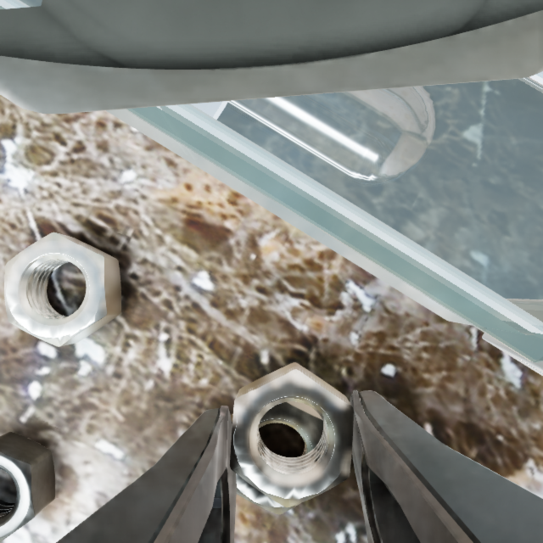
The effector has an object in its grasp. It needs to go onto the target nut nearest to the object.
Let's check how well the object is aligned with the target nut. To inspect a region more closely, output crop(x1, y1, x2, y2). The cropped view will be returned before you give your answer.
crop(100, 220, 420, 540)
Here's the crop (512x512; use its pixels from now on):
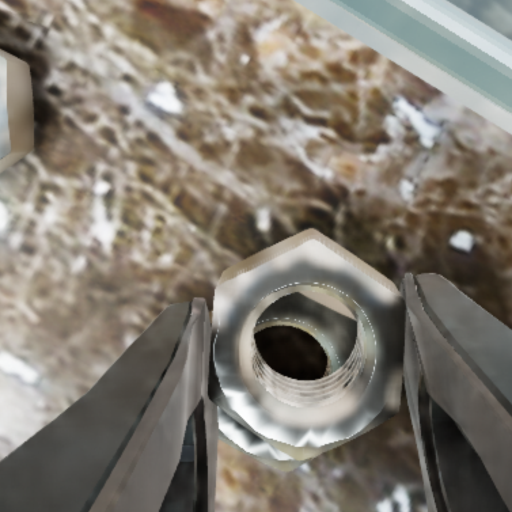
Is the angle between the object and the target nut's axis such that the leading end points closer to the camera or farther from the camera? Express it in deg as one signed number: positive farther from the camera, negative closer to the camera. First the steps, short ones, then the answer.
If it were straight, the object would be seen about 14° from end-on
It's seen about 15° from end-on
Its tail end leans 15 - 14 = 1° farther from the camera, so its leading end points closer to the camera
Final answer: -1
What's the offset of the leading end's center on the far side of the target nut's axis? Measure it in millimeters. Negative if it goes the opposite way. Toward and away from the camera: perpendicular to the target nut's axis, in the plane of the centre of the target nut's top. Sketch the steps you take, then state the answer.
Leading end at [305, 325], target nut at [281, 378]
Gap along the axis ≈ 3.5 mm
Pushed straight on, it lands at [304, 319]
Its miss has a component of 59.3 px closer to the camera
Scale that way ≈ 7.16 px/mm
Offset = 59.3 / 7.16 = 8.3 mm
Final answer: -8.3
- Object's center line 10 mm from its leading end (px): [306, 346]
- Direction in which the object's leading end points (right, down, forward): [0.02, 0.04, 1.00]
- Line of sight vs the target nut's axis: 18°
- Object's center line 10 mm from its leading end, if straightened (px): [306, 346]
